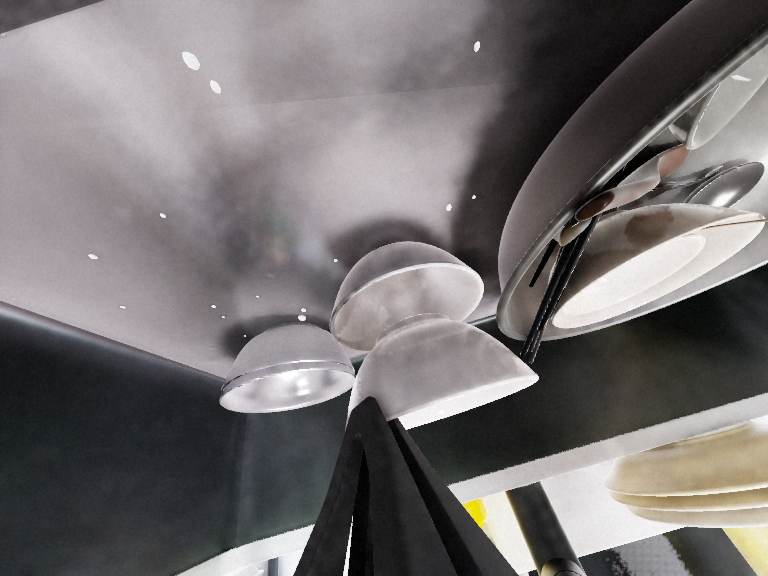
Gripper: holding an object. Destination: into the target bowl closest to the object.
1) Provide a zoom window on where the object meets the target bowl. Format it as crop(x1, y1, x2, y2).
crop(270, 180, 540, 450)
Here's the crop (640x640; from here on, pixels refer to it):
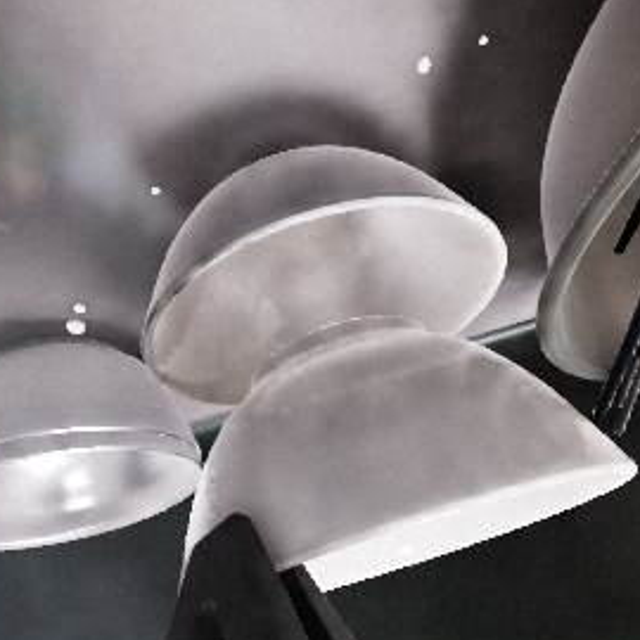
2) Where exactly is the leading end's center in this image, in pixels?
(337, 360)
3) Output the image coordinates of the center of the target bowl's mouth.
(328, 326)
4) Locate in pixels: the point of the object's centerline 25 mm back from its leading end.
(366, 441)
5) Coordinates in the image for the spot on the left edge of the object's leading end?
(252, 389)
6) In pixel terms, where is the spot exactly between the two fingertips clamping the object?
(234, 533)
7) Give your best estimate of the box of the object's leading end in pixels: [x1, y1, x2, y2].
[249, 312, 423, 399]
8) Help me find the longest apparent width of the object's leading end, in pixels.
183
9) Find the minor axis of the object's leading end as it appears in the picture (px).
67
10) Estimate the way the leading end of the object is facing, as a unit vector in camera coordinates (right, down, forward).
[-0.26, -0.80, 0.54]
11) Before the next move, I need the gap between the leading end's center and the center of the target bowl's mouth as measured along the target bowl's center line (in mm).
11.8
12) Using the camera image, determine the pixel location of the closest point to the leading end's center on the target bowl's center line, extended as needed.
(340, 359)
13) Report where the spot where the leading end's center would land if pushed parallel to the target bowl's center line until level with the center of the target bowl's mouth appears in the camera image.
(326, 326)
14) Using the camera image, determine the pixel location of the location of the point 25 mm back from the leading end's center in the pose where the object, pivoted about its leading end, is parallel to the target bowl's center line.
(364, 441)
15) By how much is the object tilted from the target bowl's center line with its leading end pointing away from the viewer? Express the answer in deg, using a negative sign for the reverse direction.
-2
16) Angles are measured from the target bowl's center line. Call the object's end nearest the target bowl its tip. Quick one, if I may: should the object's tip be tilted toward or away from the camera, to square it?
Away
